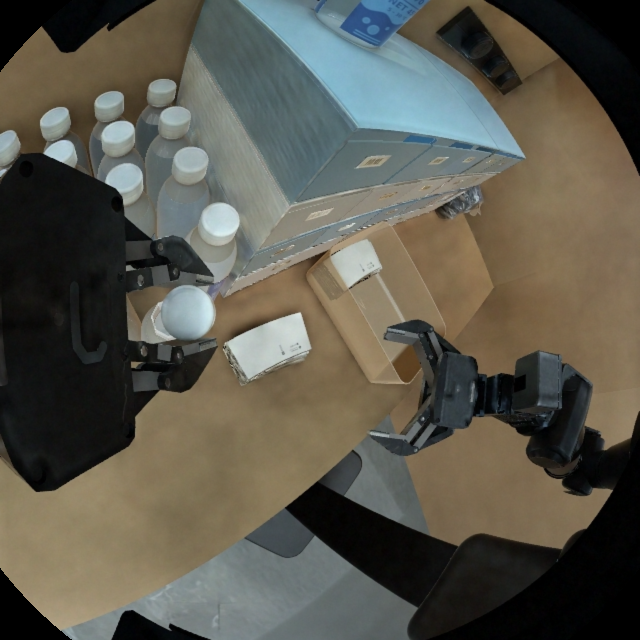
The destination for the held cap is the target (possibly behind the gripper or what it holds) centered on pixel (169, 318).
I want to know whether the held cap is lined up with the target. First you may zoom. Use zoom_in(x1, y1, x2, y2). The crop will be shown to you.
zoom_in(130, 260, 250, 380)
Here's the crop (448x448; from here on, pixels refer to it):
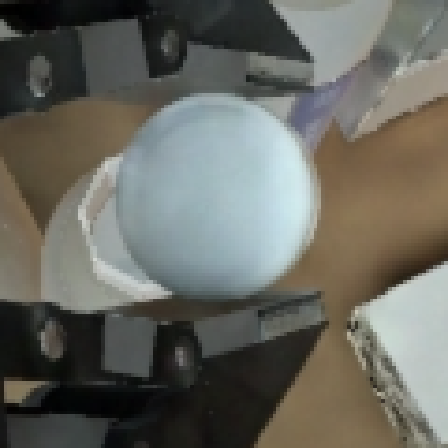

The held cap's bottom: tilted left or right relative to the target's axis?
right

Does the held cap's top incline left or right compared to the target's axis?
left

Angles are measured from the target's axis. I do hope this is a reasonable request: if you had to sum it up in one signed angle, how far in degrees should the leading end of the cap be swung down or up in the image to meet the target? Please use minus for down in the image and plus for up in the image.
-14°

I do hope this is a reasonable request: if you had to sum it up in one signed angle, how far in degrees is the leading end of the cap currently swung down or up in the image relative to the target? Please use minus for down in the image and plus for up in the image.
+14°

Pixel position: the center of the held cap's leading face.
x=225, y=197

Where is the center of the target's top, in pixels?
x=149, y=217

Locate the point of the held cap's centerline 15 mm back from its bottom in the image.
x=213, y=198

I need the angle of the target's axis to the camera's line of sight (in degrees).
12°

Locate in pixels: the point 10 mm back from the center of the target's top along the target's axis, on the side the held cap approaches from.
x=148, y=205

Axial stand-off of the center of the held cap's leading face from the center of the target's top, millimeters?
Hard to tell when looking along the axis: about 12 to 33 mm. A side view would help.

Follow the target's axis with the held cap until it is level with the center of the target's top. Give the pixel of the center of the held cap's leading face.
x=219, y=219

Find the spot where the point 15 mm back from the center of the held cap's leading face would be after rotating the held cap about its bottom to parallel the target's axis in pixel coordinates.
x=231, y=175
